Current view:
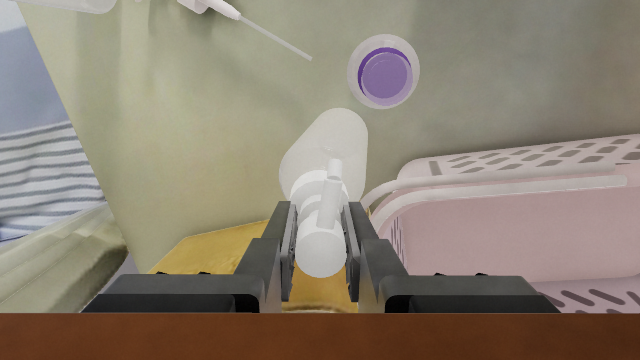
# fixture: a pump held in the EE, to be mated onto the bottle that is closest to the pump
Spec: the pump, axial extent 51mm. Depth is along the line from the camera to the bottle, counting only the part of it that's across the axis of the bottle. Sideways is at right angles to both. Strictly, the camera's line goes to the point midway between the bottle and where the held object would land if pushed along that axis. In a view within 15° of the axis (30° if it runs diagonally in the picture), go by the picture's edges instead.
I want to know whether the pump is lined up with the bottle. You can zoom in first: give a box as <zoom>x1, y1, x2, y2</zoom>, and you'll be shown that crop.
<zoom>250, 100, 410, 260</zoom>
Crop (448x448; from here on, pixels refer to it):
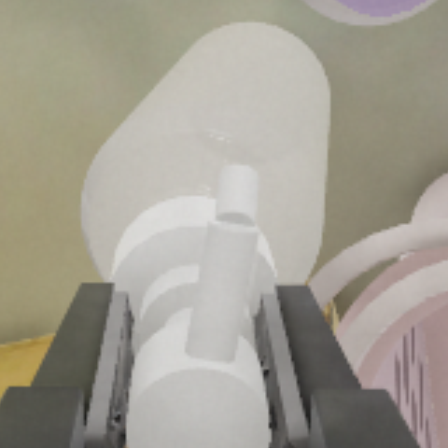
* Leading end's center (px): (193, 272)
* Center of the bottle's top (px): (189, 245)
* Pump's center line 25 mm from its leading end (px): (197, 331)
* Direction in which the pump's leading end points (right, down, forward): [-0.02, -0.26, 0.96]
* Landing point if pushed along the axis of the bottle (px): (208, 233)

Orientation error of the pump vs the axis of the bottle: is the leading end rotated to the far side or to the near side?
Far side

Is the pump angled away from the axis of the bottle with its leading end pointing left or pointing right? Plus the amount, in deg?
7 degrees left

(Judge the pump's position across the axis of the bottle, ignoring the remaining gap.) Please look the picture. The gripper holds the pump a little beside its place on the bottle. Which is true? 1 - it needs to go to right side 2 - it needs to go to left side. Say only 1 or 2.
2

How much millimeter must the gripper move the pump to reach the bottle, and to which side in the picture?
2.2 mm to the left

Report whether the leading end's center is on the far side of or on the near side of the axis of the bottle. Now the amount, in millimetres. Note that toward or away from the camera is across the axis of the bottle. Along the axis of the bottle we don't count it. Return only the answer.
3.5 mm to the near side

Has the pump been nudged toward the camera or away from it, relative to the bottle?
Toward it
